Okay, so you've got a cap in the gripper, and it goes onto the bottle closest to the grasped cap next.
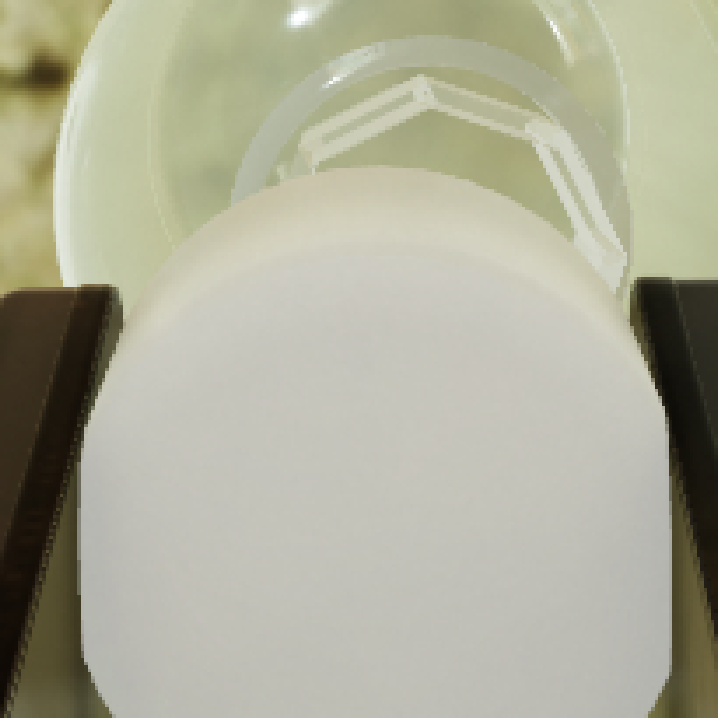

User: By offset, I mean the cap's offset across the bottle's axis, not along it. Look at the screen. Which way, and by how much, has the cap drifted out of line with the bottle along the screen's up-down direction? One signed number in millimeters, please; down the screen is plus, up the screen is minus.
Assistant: +5.6 mm

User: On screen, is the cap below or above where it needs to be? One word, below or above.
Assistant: below

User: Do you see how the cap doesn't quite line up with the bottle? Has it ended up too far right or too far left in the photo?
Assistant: It's ended up too far left.

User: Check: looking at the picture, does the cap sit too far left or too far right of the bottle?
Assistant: Too far left

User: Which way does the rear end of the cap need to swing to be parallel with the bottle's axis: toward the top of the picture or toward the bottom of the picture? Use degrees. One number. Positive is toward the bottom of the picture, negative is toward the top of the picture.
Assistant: -6

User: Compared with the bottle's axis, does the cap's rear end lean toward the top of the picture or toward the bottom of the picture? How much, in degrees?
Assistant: down, 6 degrees

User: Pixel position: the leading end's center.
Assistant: [377, 437]

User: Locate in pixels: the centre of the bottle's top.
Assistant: [440, 269]

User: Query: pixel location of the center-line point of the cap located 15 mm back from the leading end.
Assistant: [378, 538]

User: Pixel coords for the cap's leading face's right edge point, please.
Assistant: [655, 438]

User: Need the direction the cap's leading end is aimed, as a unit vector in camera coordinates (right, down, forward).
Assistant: [0.01, -0.14, 0.99]

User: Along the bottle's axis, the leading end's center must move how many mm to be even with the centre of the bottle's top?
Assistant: Hard to tell when looking along the axis: probably 19 to 33 mm. A side view would help.

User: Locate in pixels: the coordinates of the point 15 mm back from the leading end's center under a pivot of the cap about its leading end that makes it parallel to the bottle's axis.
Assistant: [381, 505]

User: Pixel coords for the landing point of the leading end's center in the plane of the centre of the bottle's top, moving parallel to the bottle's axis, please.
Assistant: [372, 361]

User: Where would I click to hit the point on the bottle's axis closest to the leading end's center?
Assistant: [459, 327]
